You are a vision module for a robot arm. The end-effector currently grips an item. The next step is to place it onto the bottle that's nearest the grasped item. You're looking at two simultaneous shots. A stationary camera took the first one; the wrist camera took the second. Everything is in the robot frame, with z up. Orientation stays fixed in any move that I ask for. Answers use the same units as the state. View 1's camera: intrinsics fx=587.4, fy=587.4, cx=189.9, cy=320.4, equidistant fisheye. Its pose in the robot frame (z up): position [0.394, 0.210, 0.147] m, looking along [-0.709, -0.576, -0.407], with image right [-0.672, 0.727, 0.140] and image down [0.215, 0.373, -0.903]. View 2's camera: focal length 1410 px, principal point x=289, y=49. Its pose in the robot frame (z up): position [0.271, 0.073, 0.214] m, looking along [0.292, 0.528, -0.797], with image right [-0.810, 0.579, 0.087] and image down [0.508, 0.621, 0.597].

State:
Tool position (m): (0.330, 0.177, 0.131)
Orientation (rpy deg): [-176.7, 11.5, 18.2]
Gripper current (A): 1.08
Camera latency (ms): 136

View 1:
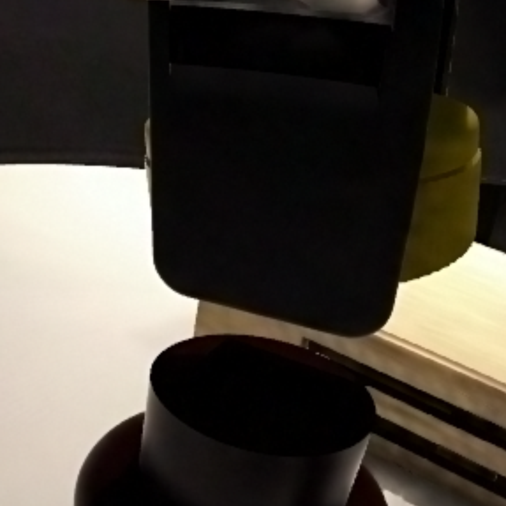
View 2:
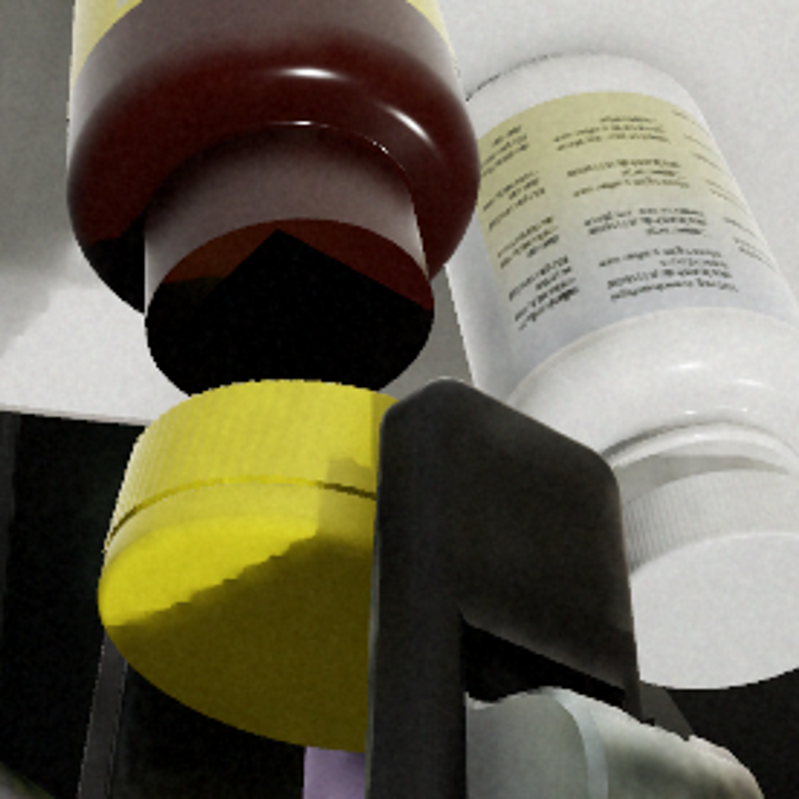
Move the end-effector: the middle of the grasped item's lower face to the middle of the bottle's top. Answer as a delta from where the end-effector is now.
(0.002, -0.001, -0.024)
